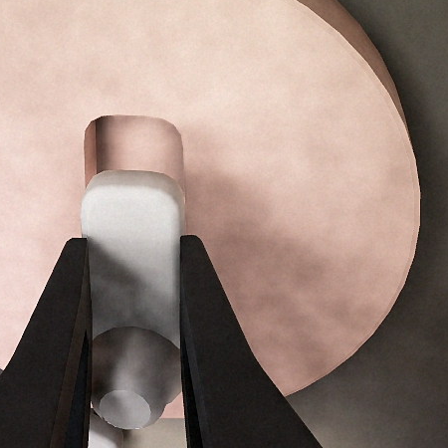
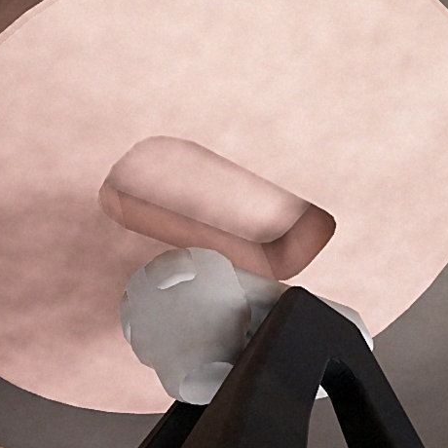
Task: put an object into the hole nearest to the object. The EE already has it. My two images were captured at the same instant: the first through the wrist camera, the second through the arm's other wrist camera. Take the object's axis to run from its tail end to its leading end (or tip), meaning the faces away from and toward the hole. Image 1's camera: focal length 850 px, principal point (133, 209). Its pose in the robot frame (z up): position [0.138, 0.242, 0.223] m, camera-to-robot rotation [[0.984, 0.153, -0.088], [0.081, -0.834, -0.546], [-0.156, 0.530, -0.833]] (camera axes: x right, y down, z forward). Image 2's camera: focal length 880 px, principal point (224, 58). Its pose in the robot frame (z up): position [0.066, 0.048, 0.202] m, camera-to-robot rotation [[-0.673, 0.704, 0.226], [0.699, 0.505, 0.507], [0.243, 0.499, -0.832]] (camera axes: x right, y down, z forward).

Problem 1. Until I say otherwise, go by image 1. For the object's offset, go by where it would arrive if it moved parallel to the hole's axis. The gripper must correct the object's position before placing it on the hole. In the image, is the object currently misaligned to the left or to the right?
To the right

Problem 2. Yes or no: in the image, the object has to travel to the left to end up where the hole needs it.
Yes

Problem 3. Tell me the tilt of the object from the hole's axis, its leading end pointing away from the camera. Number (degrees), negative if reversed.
2

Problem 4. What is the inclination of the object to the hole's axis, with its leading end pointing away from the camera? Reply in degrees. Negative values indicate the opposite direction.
2

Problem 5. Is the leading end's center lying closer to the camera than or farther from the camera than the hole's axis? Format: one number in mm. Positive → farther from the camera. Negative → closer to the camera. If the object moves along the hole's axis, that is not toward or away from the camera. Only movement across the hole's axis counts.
-2
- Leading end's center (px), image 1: (139, 280)
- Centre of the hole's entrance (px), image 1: (135, 224)
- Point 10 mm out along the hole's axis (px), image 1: (127, 253)
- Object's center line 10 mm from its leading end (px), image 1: (130, 313)
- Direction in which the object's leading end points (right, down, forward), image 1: [0.16, -0.50, 0.85]
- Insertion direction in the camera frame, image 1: [0.16, -0.53, 0.83]
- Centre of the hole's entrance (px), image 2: (222, 213)
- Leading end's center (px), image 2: (243, 308)
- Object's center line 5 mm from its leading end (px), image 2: (252, 331)
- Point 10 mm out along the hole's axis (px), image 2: (236, 250)
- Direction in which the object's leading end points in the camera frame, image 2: [-0.27, -0.51, 0.81]
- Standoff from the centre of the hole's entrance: 20 mm
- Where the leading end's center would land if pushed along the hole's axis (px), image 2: (215, 230)
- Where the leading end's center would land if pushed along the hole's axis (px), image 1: (154, 220)
